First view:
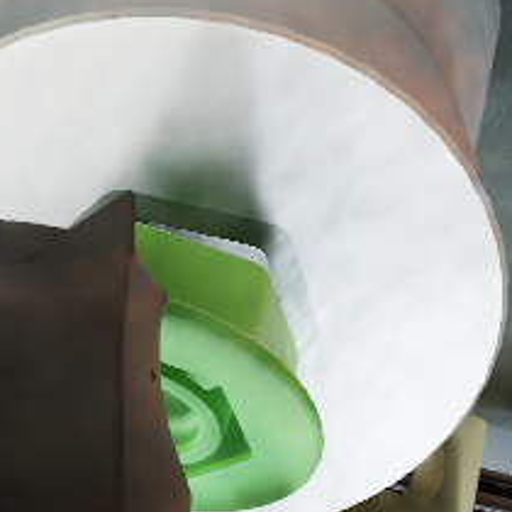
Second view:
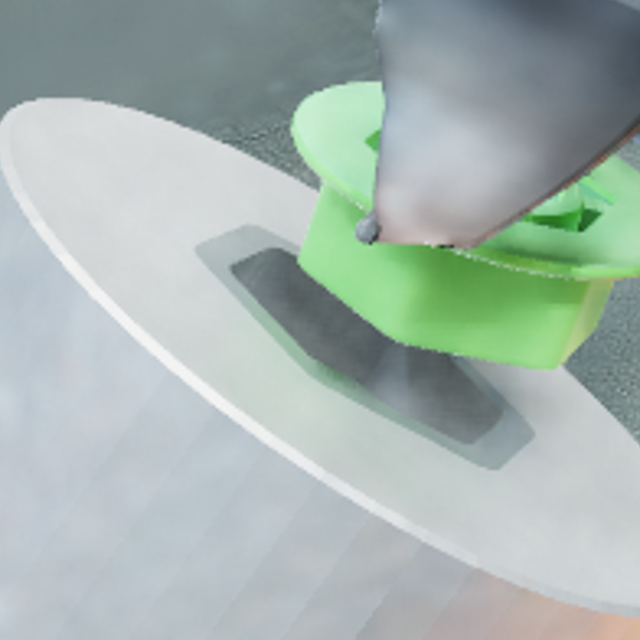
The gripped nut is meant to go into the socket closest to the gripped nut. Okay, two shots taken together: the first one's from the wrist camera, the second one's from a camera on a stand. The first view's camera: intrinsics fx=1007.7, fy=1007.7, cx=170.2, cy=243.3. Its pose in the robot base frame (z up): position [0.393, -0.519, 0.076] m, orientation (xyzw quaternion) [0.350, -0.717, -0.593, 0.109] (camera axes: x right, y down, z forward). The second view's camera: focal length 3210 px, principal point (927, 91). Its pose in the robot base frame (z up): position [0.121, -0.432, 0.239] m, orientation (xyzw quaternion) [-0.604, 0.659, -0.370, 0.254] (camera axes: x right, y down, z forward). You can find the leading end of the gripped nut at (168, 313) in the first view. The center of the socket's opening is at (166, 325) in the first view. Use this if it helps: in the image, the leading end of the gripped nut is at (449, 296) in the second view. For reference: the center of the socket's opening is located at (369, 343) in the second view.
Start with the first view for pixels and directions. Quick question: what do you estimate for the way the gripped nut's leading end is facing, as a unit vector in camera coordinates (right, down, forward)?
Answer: [0.26, -0.73, 0.63]

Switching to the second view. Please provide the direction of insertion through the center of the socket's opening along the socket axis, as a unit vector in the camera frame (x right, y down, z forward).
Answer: [-0.59, 0.80, 0.11]

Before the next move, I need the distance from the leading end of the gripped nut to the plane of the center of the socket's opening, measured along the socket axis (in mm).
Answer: 6

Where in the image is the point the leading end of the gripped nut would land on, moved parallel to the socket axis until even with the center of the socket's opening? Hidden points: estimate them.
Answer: (410, 350)

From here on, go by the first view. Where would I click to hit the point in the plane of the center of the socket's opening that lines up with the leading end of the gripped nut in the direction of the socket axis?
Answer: (173, 277)

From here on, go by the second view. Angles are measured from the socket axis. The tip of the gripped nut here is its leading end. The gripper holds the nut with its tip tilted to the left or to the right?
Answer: The tip is tilted to the right.

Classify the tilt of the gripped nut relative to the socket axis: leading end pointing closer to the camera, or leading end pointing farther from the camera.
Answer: Farther

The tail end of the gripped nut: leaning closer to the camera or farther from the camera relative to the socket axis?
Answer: Closer

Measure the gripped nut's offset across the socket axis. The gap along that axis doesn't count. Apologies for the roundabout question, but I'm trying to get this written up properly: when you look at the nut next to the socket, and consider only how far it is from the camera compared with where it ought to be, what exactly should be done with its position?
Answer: Move it closer to the camera

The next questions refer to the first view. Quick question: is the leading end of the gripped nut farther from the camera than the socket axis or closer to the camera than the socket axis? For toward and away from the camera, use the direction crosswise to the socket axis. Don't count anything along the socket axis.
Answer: Closer
